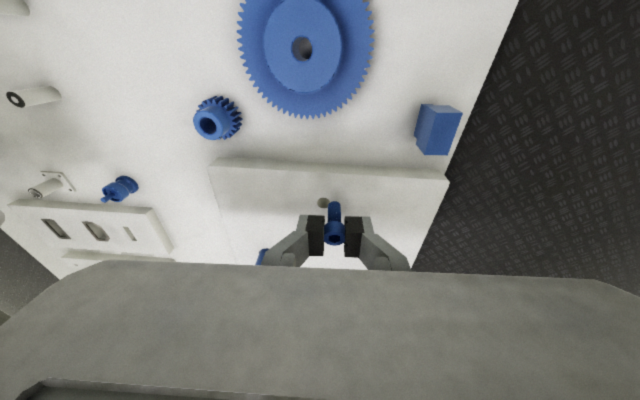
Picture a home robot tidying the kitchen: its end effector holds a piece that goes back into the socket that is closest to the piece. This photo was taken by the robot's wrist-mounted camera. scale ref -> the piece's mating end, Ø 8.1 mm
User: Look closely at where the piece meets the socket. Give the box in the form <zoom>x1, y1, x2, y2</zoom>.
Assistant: <zoom>290, 150, 390, 250</zoom>
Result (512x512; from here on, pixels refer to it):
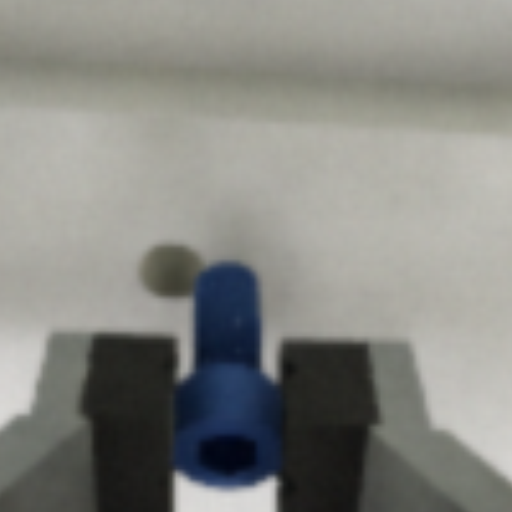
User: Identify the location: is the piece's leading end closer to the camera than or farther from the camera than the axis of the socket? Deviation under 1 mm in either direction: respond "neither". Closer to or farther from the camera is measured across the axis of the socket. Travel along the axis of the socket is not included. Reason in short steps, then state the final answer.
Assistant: Leading end at [226, 283], socket at [172, 272]
Gap along the axis ≈ 4.8 mm
Pushed straight in, it lands at [227, 261]
Its miss has a component of 13.8 px closer to the camera
Scale that way ≈ 6.12 px/mm
Offset = 13.8 / 6.12 = 2.3 mm
Final answer: closer
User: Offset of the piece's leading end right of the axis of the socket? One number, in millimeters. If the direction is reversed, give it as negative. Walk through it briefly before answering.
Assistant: Leading end at [226, 283], socket at [172, 272]
Gap along the axis ≈ 4.8 mm
Pushed straight in, it lands at [227, 261]
Its miss has a component of 54.3 px right
Scale that way ≈ 7.61 px/mm
Offset = 54.3 / 7.61 = 7.1 mm
Final answer: 7.1
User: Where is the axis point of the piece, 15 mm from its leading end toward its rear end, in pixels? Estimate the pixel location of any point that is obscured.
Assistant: [226, 369]
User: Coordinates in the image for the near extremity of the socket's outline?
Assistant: [172, 244]
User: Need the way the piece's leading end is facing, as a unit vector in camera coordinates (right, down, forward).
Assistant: [0.05, -0.65, 0.76]
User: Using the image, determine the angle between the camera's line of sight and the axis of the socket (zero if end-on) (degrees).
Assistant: 37
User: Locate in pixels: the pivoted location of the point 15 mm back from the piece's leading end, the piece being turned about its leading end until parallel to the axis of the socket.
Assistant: [225, 361]
